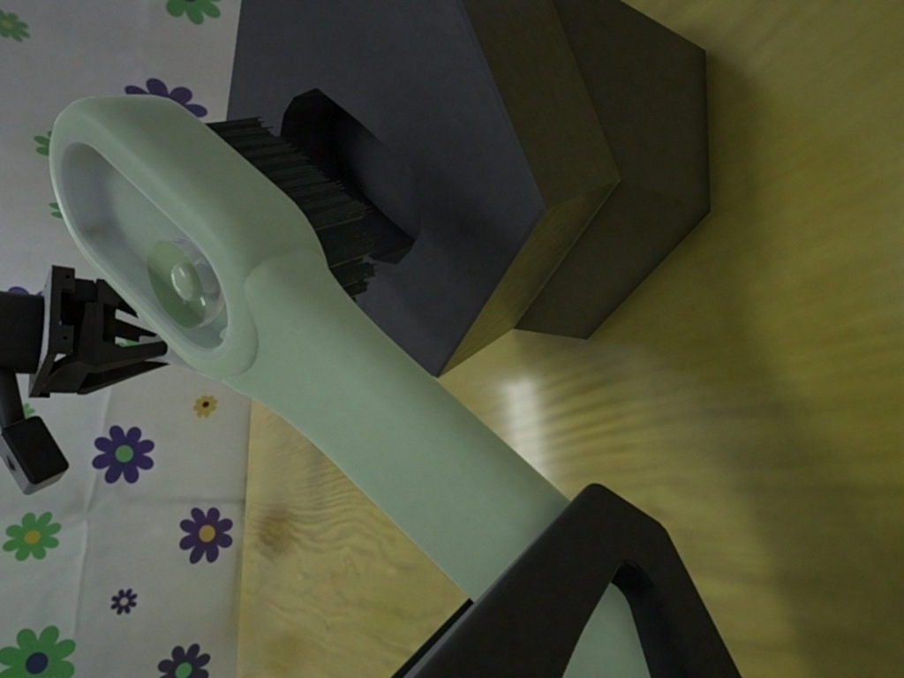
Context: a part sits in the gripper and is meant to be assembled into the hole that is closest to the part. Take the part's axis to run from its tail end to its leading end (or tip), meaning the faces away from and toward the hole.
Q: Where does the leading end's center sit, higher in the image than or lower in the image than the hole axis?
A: lower

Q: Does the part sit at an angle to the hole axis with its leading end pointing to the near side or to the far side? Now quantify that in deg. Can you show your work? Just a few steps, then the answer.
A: If it were straight, the part would be seen about 54° from end-on
It's seen about 49° from end-on
Its tail end leans 54 - 49 = 5° to the near side, so its leading end points to the far side
=> far side, 5 degrees

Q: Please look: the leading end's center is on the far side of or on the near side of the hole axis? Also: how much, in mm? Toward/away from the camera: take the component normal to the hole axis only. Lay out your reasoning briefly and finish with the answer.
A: Leading end at x=298, y=210, hole at x=345, y=177
Gap along the axis ≈ 23.0 mm
Pushed straight in, it lands at x=365, y=193
Its miss has a component of 15.0 px to the near side
Scale that way ≈ 2.38 px/mm
Offset = 15.0 / 2.38 = 6.3 mm
=> near side, 6.3 mm

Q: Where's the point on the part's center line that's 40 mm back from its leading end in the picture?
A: x=143, y=248

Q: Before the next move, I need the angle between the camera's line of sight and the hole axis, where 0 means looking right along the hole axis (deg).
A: 49 degrees

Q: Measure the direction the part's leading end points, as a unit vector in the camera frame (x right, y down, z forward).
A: [0.54, -0.36, 0.76]

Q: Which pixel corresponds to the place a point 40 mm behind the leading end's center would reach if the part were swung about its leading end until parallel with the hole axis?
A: x=135, y=250
